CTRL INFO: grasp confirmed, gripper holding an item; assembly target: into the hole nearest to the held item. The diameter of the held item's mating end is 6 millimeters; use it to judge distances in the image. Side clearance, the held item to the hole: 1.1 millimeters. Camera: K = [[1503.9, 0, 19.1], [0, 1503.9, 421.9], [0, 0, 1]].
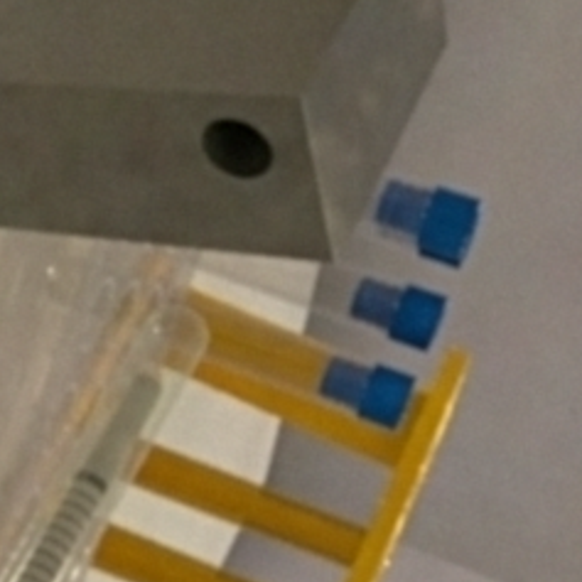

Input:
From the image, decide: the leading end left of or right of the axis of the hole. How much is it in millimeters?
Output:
Right, 3.9 mm

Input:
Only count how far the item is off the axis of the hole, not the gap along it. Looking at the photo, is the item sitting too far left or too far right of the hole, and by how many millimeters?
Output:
Too far right, 3.9 mm

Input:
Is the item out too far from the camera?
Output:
No

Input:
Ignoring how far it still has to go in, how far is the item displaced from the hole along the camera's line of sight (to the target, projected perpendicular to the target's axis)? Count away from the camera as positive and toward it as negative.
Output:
-6.6 mm

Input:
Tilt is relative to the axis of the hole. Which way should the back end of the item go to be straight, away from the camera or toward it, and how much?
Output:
Toward the camera, 9 degrees.

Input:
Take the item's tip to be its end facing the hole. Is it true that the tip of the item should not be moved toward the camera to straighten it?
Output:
Yes
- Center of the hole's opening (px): [236, 149]
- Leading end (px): [186, 316]
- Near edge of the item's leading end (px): [194, 303]
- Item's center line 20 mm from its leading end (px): [87, 489]
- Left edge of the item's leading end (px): [159, 300]
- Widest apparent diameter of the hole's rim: 77 px
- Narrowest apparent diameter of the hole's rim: 55 px
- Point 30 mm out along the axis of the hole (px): [121, 346]
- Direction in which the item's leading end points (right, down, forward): [0.48, -0.79, 0.38]
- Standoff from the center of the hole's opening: 27.9 mm
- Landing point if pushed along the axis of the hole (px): [292, 127]
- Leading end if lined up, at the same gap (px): [130, 331]
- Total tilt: 9°
